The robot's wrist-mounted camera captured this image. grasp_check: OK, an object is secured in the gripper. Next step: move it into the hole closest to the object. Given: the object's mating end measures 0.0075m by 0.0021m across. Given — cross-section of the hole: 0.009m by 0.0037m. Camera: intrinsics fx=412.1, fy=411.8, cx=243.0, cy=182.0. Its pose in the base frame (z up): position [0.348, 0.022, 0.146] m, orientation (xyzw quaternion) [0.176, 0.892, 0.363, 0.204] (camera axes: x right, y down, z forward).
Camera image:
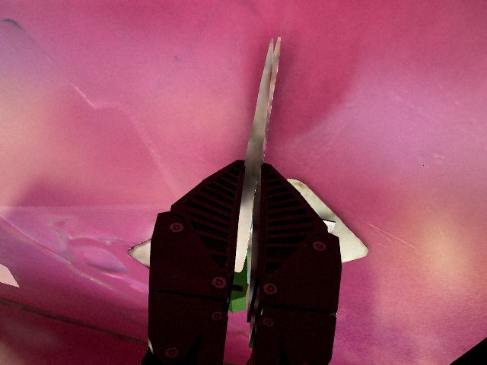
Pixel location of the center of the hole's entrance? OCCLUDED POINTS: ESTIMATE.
(235,287)
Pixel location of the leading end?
(235,270)
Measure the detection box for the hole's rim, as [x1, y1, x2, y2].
[226, 283, 243, 291]
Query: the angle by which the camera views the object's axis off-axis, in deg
35
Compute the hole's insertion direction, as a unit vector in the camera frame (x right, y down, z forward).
[0.02, 0.68, 0.74]
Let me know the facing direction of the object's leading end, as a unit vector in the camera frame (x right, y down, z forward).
[-0.12, 0.73, 0.68]
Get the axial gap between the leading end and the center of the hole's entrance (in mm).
16.0
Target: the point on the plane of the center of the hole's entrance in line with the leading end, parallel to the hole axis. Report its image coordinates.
(236,284)
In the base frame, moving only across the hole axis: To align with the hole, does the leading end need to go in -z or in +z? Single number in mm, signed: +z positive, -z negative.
+2.4
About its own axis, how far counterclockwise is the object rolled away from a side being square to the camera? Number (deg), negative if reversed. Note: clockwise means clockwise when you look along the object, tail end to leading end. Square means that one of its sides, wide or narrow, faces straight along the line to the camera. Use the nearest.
-11
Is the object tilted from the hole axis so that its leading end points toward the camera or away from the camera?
toward
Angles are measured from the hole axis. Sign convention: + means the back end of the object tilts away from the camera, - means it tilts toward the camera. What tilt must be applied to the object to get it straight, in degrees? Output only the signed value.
-4
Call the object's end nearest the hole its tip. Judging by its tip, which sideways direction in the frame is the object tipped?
Left
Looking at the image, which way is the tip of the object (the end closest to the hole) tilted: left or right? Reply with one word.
left
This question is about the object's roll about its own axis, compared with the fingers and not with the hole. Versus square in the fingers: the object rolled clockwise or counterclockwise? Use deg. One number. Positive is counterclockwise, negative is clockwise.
-14
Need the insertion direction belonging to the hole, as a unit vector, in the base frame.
[0.46, 0.89, 0.00]
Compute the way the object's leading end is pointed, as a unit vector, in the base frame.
[0.55, 0.83, 0.11]
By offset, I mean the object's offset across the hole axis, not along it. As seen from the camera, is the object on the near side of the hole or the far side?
far
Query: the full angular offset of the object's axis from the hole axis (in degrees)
9
